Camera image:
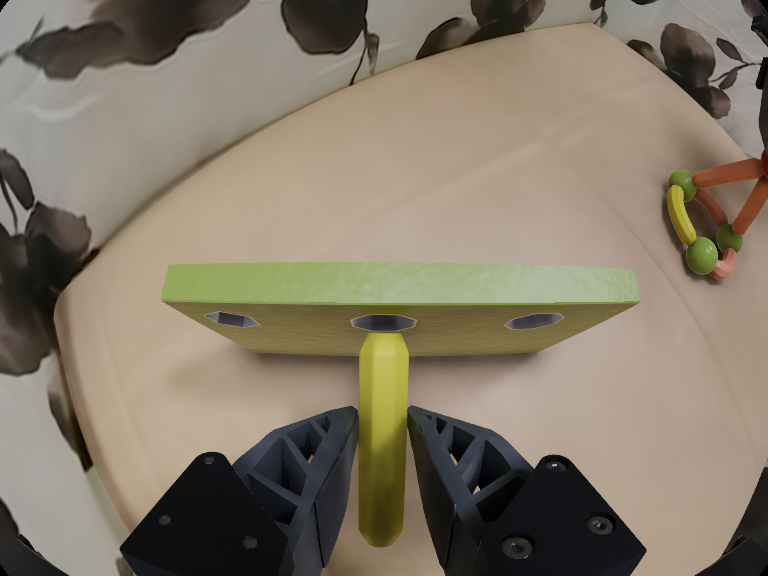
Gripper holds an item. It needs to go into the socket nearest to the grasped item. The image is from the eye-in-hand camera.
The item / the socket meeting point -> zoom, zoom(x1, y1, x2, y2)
zoom(260, 280, 510, 530)
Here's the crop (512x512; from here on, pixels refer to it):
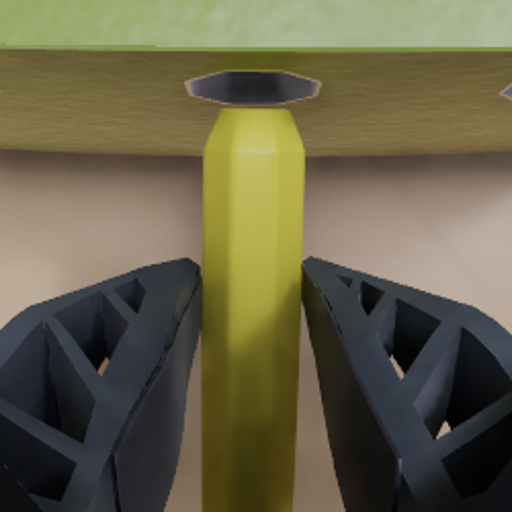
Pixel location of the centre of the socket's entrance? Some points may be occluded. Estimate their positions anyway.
(253, 89)
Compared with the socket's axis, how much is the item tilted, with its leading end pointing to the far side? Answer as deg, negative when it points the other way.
-12
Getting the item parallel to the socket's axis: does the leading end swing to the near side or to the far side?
far side
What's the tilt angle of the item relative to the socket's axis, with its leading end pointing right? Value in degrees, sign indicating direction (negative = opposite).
1
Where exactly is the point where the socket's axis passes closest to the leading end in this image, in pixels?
(253, 106)
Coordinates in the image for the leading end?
(254, 108)
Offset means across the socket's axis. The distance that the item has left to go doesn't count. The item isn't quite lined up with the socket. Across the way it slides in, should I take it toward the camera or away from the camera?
toward
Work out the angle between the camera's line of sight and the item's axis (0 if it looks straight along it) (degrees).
89
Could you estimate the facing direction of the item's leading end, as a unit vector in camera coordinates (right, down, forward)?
[0.02, -0.99, 0.16]
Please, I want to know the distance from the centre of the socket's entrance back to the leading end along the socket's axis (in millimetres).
3
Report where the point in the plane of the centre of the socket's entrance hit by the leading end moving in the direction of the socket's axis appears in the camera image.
(254, 92)
